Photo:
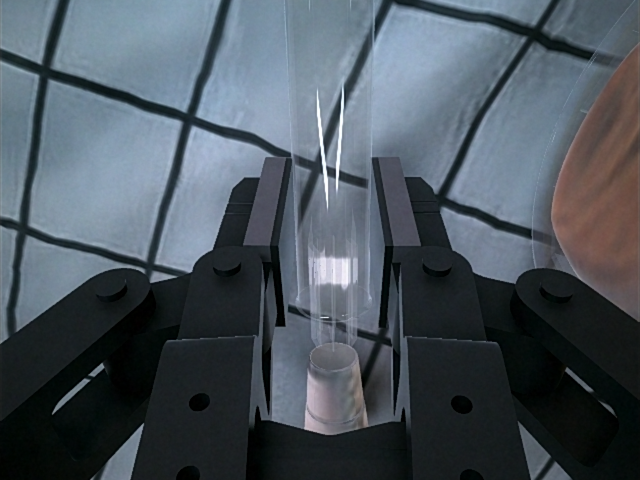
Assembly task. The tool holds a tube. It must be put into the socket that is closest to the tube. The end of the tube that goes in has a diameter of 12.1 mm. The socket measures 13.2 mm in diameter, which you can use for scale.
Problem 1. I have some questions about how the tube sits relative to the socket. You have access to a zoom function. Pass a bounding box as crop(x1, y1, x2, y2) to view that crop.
crop(180, 180, 450, 450)
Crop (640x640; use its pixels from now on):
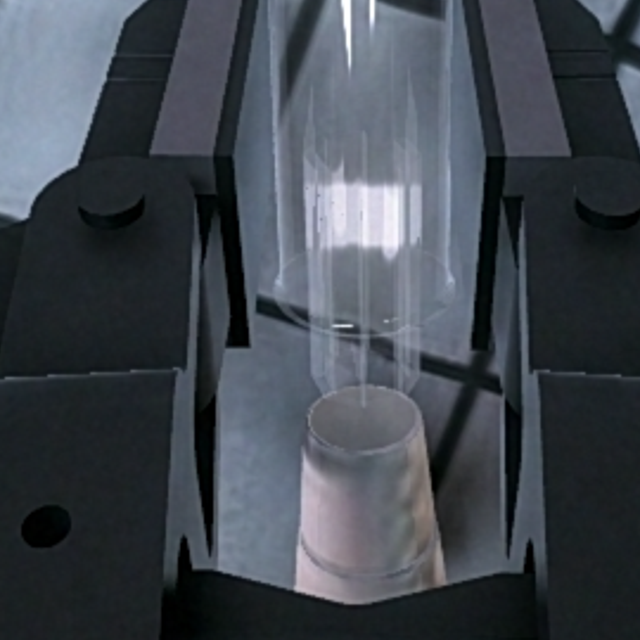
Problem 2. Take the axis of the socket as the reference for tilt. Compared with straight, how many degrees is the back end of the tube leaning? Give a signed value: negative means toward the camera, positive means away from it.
-2°
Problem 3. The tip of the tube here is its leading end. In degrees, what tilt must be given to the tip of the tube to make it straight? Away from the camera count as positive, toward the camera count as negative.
-2°
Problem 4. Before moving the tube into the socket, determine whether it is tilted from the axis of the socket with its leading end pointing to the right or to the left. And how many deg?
1 deg left
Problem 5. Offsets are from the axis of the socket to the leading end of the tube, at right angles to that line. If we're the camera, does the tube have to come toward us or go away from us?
away from us
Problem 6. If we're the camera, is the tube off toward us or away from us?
toward us
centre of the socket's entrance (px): (363, 417)
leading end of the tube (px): (365, 375)
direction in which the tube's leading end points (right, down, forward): [0.02, 0.91, 0.42]
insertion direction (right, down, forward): [0.05, 0.92, 0.39]
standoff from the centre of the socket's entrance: 8.5 mm
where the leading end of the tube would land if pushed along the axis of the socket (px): (368, 434)
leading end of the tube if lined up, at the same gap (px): (360, 359)
